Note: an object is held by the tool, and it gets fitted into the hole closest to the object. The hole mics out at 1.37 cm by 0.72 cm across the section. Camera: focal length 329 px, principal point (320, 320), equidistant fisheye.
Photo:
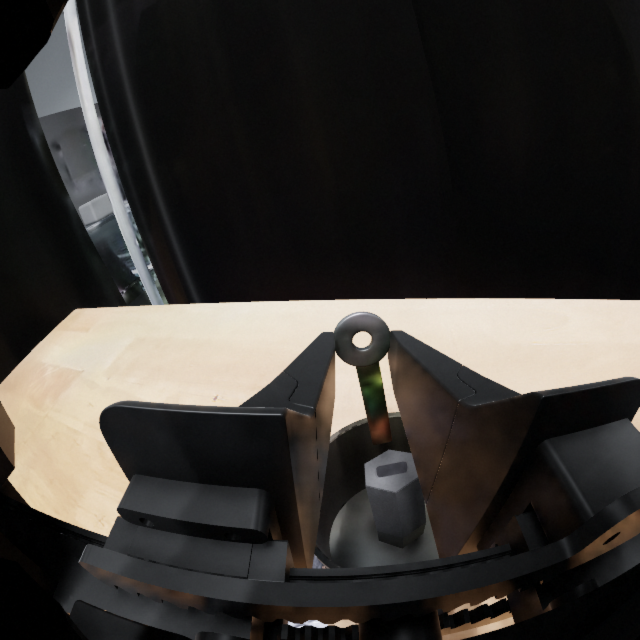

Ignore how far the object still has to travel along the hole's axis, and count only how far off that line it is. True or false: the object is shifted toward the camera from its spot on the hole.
True
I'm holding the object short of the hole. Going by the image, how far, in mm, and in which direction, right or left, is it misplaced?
1.8 mm, left
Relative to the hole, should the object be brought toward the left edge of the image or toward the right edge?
It should be brought toward the right edge.
